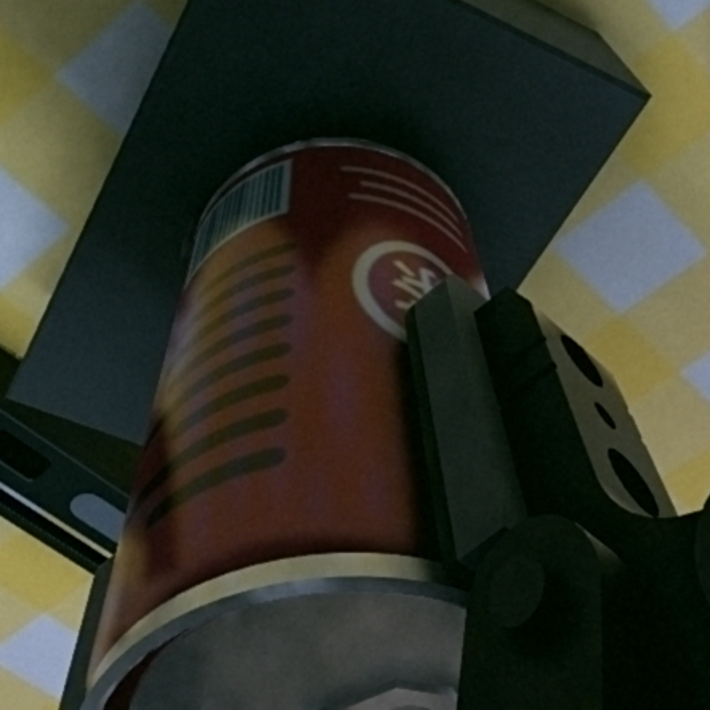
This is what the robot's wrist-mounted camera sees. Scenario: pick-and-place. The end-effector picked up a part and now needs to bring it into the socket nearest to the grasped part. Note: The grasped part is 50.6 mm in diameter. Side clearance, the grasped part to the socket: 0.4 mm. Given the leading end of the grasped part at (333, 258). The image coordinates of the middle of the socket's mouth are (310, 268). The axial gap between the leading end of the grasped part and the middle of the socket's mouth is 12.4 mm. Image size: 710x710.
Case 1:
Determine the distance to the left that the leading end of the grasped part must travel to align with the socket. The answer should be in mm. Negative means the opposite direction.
4.4
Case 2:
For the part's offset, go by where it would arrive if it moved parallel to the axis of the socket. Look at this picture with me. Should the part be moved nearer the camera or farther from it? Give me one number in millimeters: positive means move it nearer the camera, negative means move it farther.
-10.6 mm
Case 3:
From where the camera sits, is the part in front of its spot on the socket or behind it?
in front
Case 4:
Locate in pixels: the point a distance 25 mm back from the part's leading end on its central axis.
(335, 348)
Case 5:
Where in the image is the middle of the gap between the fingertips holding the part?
(322, 485)
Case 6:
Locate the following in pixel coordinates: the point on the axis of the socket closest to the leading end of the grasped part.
(309, 306)
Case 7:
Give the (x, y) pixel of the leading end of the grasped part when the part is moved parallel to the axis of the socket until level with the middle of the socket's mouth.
(333, 222)
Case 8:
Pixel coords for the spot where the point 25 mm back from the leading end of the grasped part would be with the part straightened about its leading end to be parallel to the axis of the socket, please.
(334, 349)
